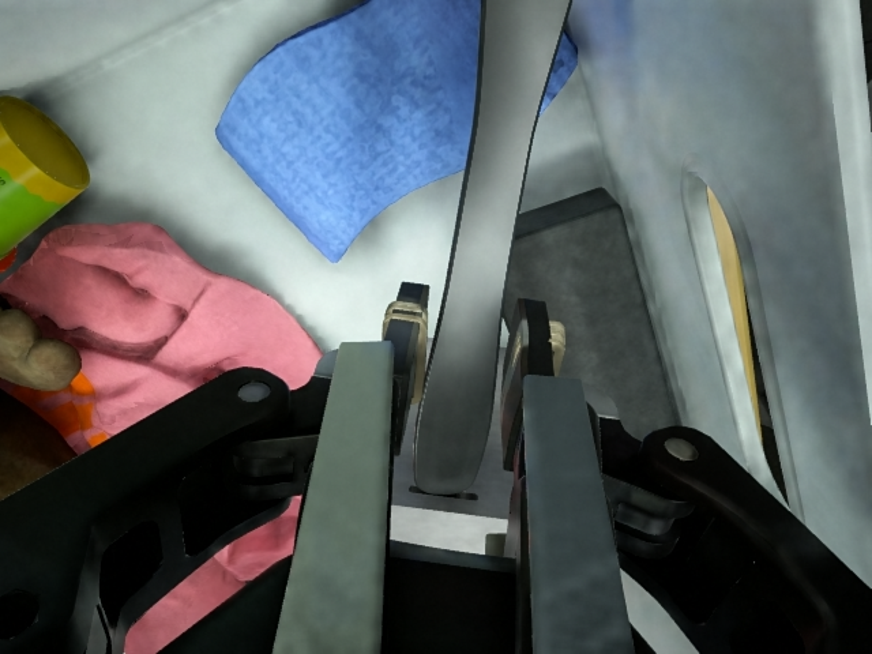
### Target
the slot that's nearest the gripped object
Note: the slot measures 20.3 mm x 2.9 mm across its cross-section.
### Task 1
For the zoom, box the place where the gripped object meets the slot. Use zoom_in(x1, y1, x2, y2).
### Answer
zoom_in(340, 300, 630, 590)
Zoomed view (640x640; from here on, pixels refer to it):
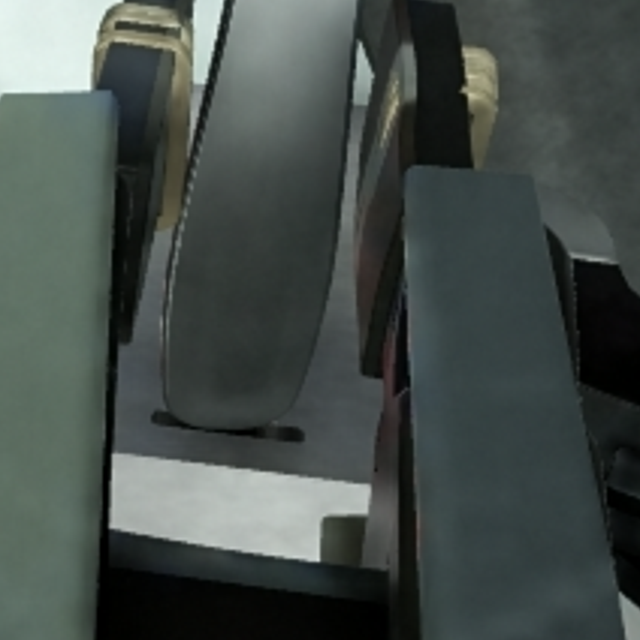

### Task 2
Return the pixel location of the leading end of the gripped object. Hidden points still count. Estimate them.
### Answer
(224, 425)

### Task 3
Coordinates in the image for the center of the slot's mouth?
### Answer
(227, 426)

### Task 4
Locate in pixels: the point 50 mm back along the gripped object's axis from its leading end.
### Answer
(281, 95)

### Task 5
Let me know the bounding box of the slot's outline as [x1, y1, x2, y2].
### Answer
[152, 410, 304, 442]

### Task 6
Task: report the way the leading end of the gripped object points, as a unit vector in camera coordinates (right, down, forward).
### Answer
[-0.12, 0.88, 0.46]

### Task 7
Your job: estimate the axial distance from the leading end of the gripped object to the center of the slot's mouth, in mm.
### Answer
1.4 mm

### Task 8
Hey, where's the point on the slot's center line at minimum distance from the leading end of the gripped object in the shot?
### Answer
(229, 418)

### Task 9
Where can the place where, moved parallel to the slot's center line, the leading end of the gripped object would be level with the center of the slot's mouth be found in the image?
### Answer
(222, 433)

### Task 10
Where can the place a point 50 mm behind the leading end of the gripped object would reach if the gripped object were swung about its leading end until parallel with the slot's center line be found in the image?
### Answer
(279, 91)

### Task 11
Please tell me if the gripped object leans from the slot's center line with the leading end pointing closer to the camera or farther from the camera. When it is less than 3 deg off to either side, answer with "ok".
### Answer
ok

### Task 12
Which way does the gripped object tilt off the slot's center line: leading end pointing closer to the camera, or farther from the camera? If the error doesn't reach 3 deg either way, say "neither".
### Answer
neither

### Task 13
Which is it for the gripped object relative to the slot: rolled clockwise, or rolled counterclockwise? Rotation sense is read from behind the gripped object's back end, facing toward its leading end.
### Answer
counterclockwise

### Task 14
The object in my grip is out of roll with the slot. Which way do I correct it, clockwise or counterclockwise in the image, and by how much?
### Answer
Clockwise, by 9.1°.

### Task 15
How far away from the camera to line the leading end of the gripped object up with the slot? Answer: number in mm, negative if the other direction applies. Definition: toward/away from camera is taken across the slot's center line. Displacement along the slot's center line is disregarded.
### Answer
1.6
